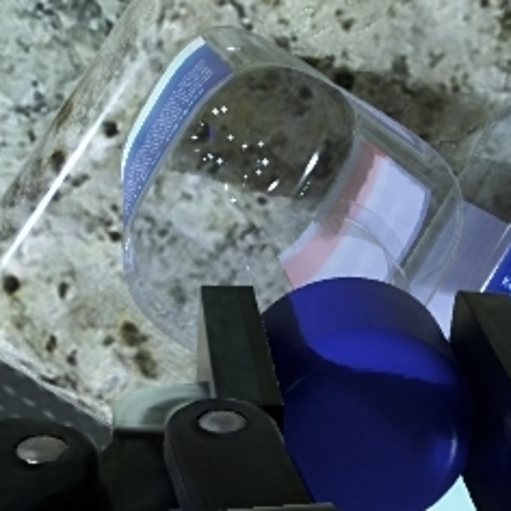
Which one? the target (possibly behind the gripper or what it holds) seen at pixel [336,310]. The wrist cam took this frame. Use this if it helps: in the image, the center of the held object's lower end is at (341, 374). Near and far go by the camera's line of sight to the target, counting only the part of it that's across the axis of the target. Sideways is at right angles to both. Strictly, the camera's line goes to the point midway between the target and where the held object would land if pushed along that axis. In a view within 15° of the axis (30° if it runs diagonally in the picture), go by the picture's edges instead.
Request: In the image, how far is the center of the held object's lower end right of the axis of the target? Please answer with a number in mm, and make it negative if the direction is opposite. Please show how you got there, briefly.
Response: Leading end at (341, 374), target at (336, 310)
Gap along the axis ≈ 25.0 mm
Pushed straight on, it lands at (313, 321)
Its miss has a component of 24.8 px left
Scale that way ≈ 6.1 px/mm
Offset = 24.8 / 6.1 = 4.1 mm
Answer: -4.1
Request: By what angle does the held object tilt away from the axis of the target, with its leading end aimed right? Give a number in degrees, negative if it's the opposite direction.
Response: 5
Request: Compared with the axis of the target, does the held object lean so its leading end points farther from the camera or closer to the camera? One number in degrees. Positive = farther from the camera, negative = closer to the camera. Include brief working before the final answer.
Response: If it were straight, the held object would be seen about 23° from end-on
It's seen about 30° from end-on
Its rear end leans 30 - 23 = 7° farther from the camera, so its leading end points closer to the camera
Answer: -7
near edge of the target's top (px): (299, 245)
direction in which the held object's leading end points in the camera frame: [-0.03, -0.40, 0.91]
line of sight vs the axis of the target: 21°
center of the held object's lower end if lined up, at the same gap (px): (367, 363)
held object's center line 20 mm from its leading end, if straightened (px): (370, 429)
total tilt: 8°
